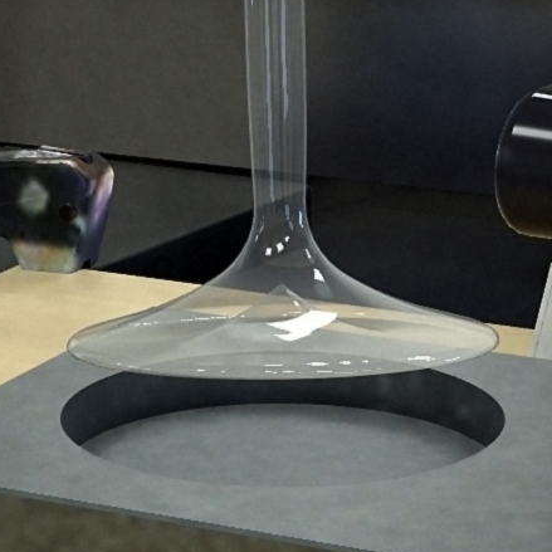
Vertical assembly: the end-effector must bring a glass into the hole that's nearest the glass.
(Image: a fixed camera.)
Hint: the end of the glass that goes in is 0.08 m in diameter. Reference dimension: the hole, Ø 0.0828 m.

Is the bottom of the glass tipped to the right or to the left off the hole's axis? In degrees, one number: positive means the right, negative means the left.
1

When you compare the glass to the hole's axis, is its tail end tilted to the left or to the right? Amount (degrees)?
1° left

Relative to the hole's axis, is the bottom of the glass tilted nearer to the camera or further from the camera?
nearer

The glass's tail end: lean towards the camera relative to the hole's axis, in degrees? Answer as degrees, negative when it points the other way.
-8
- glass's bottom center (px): (282, 346)
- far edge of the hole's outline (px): (282, 351)
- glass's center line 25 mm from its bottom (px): (280, 212)
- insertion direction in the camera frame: [0.01, 0.96, 0.29]
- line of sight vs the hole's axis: 72°
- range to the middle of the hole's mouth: 55.5 cm
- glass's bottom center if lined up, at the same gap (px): (282, 347)
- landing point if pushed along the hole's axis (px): (282, 413)
